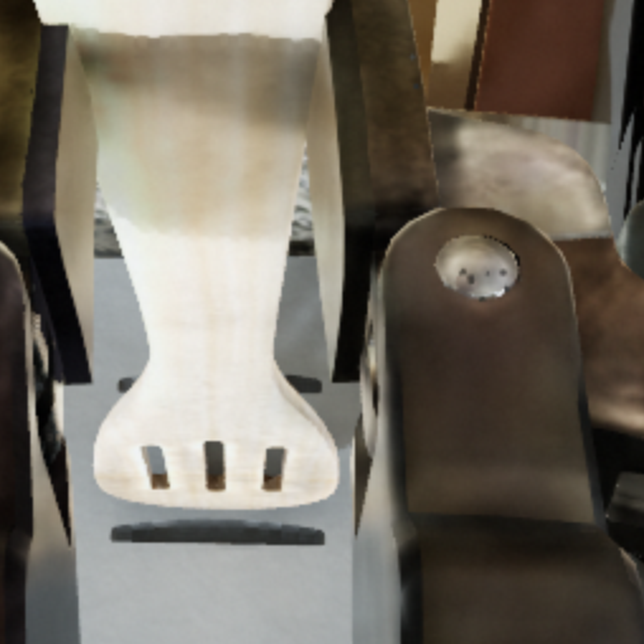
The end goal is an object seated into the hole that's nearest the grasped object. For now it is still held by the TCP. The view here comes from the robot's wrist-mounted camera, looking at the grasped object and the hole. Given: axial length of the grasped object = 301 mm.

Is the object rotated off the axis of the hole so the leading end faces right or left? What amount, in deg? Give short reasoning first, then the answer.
Leading end at (216, 502)
50 mm back along its center line: (215, 461)
If it were straight, that would be at (209, 443)
The difference has a component of 4.8 px right
At about 4.39 px/mm, that's 4.8 / 4.39 = 1.1 mm
Its back end leans asin(1.1 / 50) = 1° that way, so its leading end points left
Answer: 1° left

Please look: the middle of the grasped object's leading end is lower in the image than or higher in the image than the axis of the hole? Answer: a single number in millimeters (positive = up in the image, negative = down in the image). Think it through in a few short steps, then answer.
Leading end at (216, 502), hole at (216, 531)
Gap along the axis ≈ 1.4 mm
Pushed straight in, it lands at (216, 504)
Its miss has a component of 27.2 px up in the image
Scale that way ≈ 3.62 px/mm
Offset = 27.2 / 3.62 = 7.5 mm
Answer: +7.5

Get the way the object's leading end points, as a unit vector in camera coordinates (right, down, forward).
[0.08, 0.29, 0.95]
